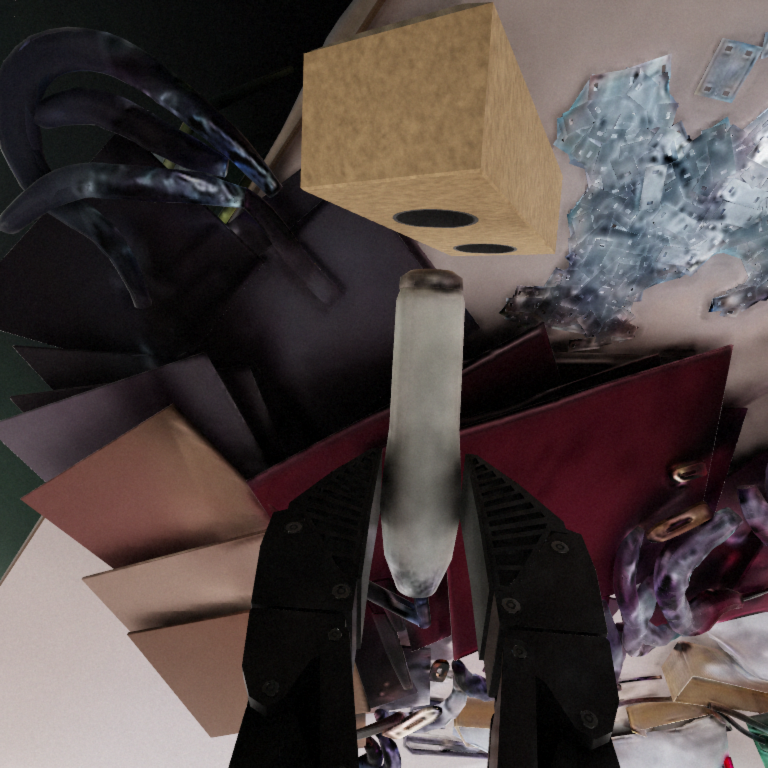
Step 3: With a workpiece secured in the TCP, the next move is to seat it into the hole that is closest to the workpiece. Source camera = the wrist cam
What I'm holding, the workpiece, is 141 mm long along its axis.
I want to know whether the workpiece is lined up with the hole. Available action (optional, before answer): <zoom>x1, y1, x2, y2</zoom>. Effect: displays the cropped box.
<zoom>240, 130, 680, 570</zoom>
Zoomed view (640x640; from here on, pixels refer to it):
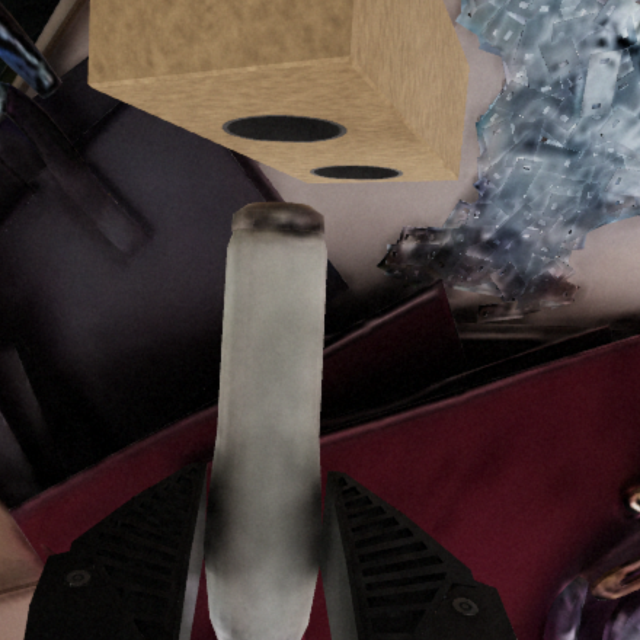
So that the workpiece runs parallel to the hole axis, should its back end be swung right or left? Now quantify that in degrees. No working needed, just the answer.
Left, 1°
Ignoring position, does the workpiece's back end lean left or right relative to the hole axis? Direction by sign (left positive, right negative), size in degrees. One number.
-1
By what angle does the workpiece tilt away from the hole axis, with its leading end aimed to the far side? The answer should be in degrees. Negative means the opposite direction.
1
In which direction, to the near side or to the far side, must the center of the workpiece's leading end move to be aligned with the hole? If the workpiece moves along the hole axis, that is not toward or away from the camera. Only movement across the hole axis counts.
Far side
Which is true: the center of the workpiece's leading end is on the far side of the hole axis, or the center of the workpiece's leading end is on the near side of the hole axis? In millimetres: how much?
Near side, 6.6 mm
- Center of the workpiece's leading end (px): (279, 206)
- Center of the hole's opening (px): (283, 130)
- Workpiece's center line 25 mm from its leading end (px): (274, 305)
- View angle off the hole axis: 78°
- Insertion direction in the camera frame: [0.05, -0.99, -0.14]
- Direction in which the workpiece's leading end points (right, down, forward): [0.04, -0.99, -0.12]
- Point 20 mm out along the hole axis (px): (278, 209)
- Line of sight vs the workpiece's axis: 83°
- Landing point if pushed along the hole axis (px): (284, 124)
